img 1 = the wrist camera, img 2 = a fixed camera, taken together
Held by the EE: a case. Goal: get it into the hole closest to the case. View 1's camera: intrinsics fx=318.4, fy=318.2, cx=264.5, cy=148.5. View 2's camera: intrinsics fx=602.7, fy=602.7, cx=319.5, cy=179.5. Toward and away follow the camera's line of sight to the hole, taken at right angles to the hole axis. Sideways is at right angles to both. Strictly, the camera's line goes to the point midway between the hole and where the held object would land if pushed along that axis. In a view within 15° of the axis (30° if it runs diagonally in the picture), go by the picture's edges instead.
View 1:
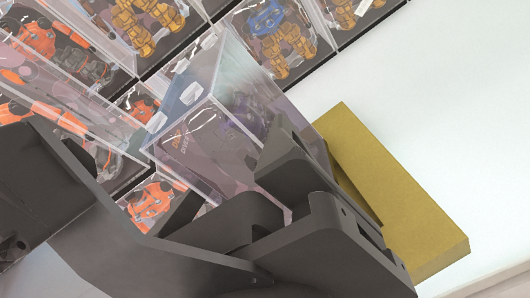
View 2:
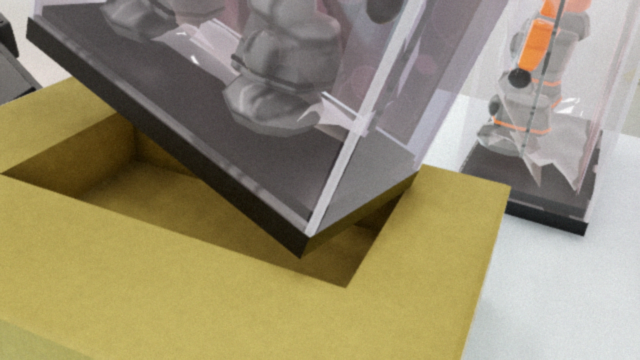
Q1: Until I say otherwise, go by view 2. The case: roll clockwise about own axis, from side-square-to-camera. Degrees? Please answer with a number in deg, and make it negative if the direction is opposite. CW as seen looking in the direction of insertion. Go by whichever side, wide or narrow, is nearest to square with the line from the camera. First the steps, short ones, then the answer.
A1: Across its leading end, its midline runs from (108, 29) to (362, 218)
Square to the camera, that would run from (39, 55) to (387, 167)
So it's rolled about 36° clockwise
Answer: 36
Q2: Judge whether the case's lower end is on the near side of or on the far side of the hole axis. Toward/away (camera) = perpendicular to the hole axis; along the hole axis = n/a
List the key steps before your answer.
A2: View 2: leading end at (222, 114), hole at (214, 176)
View 1: leading end at (309, 194), hole at (322, 196)
Let g be the gap along the axis, d the offset away from view 2's camera, and s the offset to the right in view 2
s ≈ 2.2 mm
In view 2 it looks 14.6 mm out along the axis: 0.87 g + 0.5 d = 14.6
In view 1 it looks 5.8 mm across the axis (down is positive): 0.94 d + 0.33 s = 5.8
Solving: g = 13.7 mm, d = 5.4 mm
Answer: far side
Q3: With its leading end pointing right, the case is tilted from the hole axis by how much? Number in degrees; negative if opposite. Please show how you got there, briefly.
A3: Leading end at (222, 114)
20 mm back along its center line: (246, 38)
If it were straight, that would be at (222, 31)
The difference has a component of 24.3 px right
At about 4.61 px/mm, that's 24.3 / 4.61 = 5.3 mm
Its back end leans asin(5.3 / 20) = 15° that way, so its leading end points left
Answer: -15
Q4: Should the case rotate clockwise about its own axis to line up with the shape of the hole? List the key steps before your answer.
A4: Across its leading end, its midline runs from (108, 29) to (362, 218)
Matched to the hole, that would run from (80, 34) to (379, 202)
So it's rolled about 13° clockwise
Answer: no
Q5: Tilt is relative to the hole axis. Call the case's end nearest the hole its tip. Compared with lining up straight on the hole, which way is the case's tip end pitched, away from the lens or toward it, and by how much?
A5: Away from the lens, 6°
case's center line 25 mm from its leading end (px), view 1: (288, 174)
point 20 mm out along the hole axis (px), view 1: (311, 185)
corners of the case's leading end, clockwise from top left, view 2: (25, 38), (174, 23), (410, 187), (299, 259)
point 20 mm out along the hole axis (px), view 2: (213, 98)
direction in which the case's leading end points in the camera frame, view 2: [-0.34, 0.78, 0.52]
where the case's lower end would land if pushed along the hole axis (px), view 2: (223, 165)
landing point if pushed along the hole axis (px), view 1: (317, 201)
